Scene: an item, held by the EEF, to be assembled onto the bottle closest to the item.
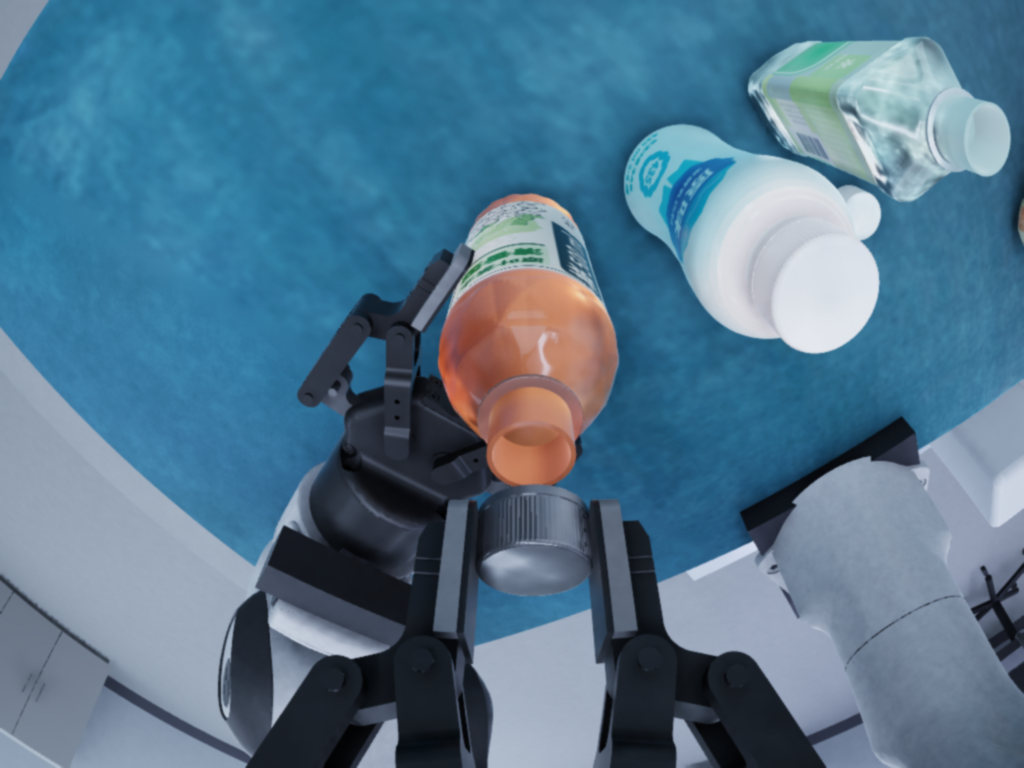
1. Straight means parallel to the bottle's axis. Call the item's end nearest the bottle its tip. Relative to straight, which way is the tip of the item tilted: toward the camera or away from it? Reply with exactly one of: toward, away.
toward

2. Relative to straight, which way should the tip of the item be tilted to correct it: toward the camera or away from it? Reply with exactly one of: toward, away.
away

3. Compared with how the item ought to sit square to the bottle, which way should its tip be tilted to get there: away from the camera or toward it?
Away from the camera

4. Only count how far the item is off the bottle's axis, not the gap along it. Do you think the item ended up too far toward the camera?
No

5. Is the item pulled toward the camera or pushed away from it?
pushed

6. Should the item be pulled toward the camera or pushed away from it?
pulled
